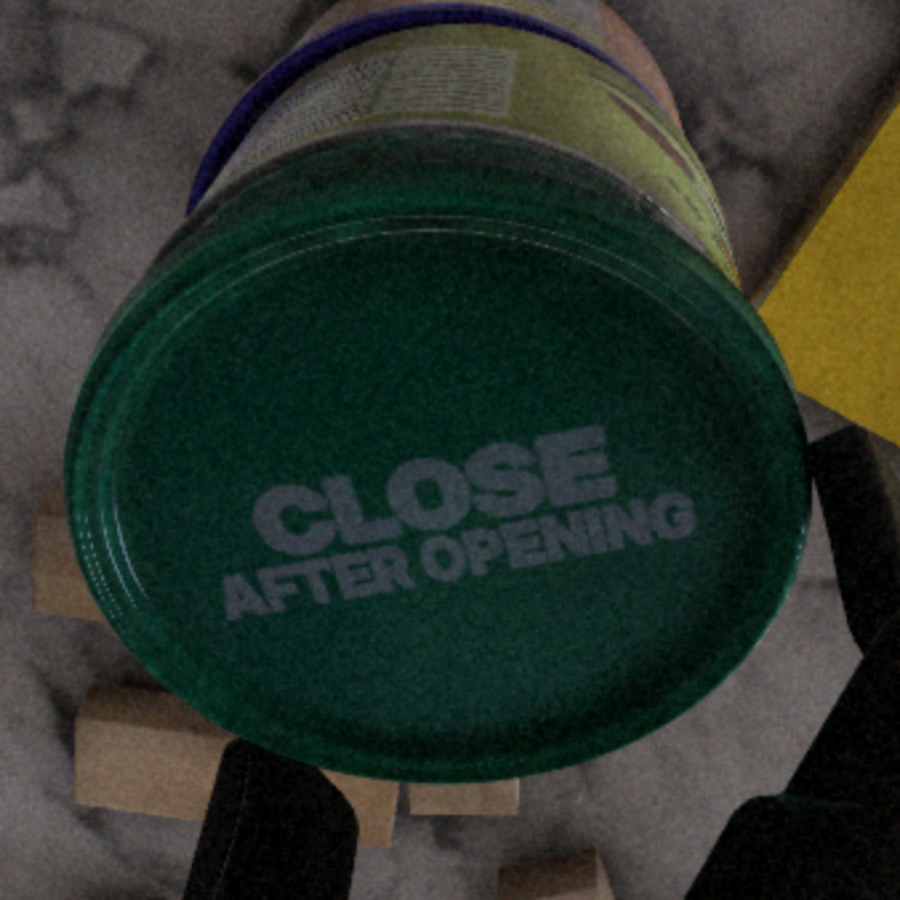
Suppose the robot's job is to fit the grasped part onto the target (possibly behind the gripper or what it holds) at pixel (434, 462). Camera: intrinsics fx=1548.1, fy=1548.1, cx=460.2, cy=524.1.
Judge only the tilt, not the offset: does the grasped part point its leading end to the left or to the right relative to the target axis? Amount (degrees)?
left, 5 degrees
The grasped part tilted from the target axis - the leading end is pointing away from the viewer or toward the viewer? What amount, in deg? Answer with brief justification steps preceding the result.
Leading end at (438, 496)
10 mm back along its center line: (436, 550)
If it were straight, that would be at (432, 536)
The difference has a component of 13.8 px away from the viewer
At about 7.66 px/mm, that's 13.8 / 7.66 = 1.8 mm
Its tail end leans asin(1.8 / 10) = 10° that way, so its leading end points toward the viewer
Final answer: toward, 10 degrees
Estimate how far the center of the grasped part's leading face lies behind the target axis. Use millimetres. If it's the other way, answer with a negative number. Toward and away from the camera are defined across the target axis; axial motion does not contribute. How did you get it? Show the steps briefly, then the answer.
Leading end at (438, 496), target at (434, 462)
Gap along the axis ≈ 10.5 mm
Pushed straight on, it lands at (444, 459)
Its miss has a component of 4.4 px toward the viewer
Scale that way ≈ 7.16 px/mm
Offset = 4.4 / 7.16 = 0.6 mm
Final answer: -0.6
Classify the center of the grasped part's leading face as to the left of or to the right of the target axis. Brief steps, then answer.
Leading end at (438, 496), target at (434, 462)
Gap along the axis ≈ 10.5 mm
Pushed straight on, it lands at (444, 459)
Its miss has a component of 9.4 px to the right
Scale that way ≈ 7.94 px/mm
Offset = 9.4 / 7.94 = 1.2 mm
Final answer: right
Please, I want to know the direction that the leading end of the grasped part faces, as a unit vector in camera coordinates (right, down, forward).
[0.01, -0.62, 0.78]
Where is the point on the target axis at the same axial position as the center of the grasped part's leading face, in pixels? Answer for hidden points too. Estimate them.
(428, 499)
